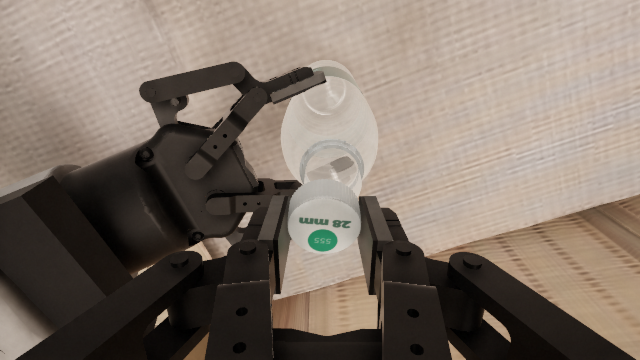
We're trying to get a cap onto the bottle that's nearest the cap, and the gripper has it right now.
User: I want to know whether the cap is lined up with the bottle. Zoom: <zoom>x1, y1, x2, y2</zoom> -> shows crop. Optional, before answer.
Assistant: <zoom>260, 110, 400, 250</zoom>
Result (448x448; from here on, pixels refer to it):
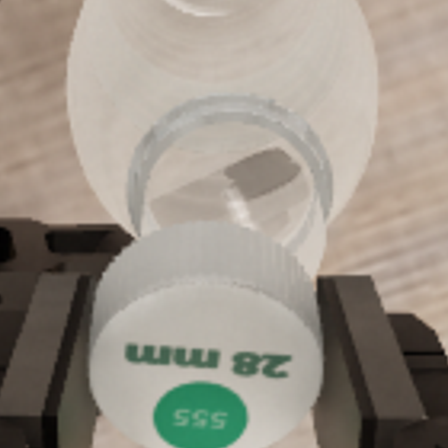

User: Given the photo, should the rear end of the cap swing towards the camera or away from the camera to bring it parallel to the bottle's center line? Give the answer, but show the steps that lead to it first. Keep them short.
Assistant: If it were straight, the cap would be seen about 30° from end-on
It's seen about 37° from end-on
Its rear end leans 37 - 30 = 7° away from the camera, so its leading end points towards the camera
=> towards

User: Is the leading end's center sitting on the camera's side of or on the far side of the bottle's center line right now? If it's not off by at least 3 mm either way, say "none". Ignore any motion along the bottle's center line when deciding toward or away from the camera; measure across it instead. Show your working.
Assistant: Leading end at [205, 314], bottle at [233, 240]
Gap along the axis ≈ 7.4 mm
Pushed straight on, it lands at [204, 288]
Its miss has a component of 47.2 px away from the camera
Scale that way ≈ 6.25 px/mm
Offset = 47.2 / 6.25 = 7.6 mm
=> far side
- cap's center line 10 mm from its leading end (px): [206, 361]
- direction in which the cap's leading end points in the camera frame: [0.00, -0.53, 0.85]
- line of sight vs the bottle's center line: 26°
